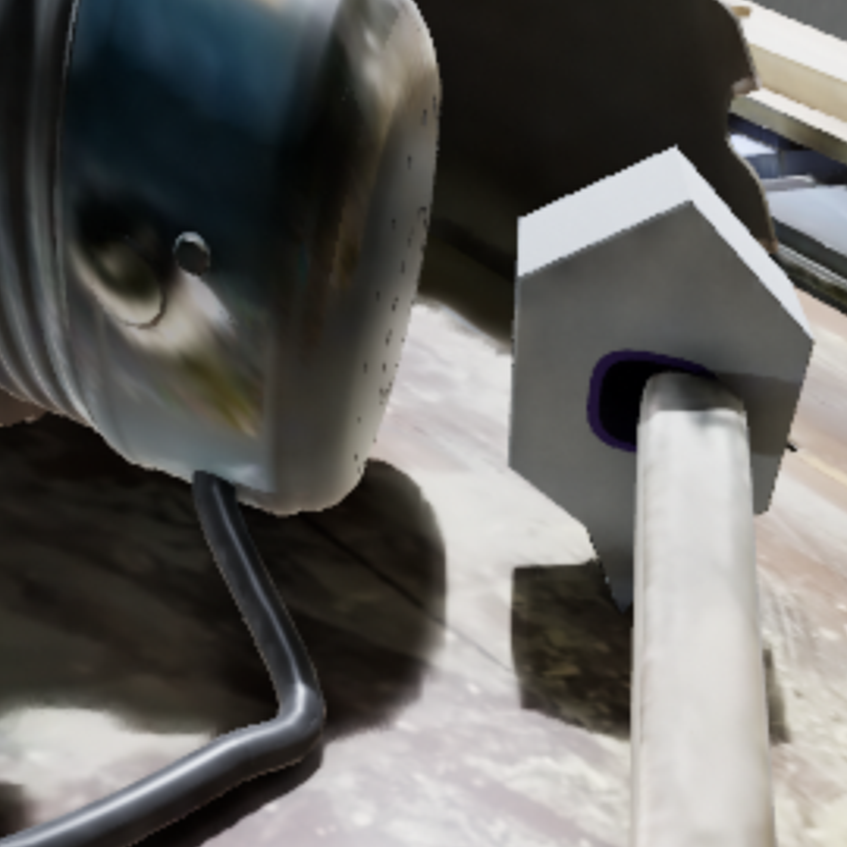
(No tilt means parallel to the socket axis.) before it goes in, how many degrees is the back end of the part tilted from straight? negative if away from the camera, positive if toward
-7°
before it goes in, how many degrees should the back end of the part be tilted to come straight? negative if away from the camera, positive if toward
+7°
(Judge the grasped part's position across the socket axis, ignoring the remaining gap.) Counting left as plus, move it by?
8.6 mm
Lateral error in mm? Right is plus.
8.6 mm
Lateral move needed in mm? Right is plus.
-8.6 mm
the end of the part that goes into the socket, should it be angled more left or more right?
left
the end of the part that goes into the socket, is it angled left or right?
right
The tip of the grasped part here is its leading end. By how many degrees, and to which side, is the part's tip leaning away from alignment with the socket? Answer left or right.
5 degrees, right
